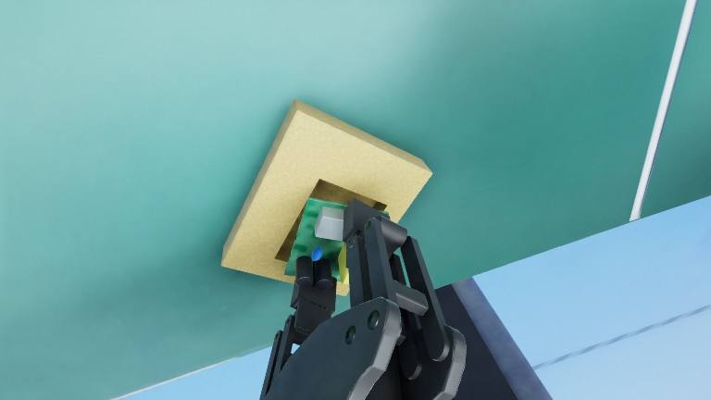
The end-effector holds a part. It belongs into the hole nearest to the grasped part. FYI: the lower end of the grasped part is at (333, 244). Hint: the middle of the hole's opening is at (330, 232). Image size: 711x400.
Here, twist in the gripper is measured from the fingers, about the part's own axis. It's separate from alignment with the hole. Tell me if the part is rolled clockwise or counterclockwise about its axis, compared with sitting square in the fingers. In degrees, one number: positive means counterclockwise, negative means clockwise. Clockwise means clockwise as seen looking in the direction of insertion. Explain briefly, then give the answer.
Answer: Across its leading end, its midline runs from (295, 238) to (370, 249)
Square in the fingers, that would run from (298, 231) to (366, 255)
So it's rolled about 13° counterclockwise
Final answer: +13
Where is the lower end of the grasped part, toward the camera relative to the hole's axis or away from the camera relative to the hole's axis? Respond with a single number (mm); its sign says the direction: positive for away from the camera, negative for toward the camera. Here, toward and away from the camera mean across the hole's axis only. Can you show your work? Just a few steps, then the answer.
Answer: Leading end at (333, 244), hole at (330, 232)
Gap along the axis ≈ 9.4 mm
Pushed straight in, it lands at (330, 231)
Its miss has a component of 0.5 px toward the camera
Scale that way ≈ 1.62 px/mm
Offset = 0.5 / 1.62 = 0.3 mm
Final answer: -0.3
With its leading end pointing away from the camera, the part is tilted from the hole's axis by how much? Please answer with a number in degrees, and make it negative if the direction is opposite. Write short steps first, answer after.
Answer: Leading end at (333, 244)
10 mm back along its center line: (335, 260)
If it were straight, that would be at (337, 258)
The difference has a component of 1.3 px away from the camera
At about 1.68 px/mm, that's 1.3 / 1.68 = 0.8 mm
Its rear end leans asin(0.8 / 10) = 5° that way, so its leading end points toward the camera
Final answer: -5
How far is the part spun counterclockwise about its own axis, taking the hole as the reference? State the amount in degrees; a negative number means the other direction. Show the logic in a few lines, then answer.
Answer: Across its leading end, its midline runs from (295, 238) to (370, 249)
Matched to the hole, that would run from (298, 232) to (366, 254)
So it's rolled about 12° counterclockwise
Final answer: +12
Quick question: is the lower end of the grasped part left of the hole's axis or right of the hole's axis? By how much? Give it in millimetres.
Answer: 0.3 mm right
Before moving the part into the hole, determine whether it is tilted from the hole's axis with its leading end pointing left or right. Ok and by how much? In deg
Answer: 6° right
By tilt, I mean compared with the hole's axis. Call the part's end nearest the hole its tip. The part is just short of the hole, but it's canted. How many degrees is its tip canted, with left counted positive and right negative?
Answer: -6°
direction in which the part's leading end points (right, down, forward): [-0.12, -0.62, 0.78]
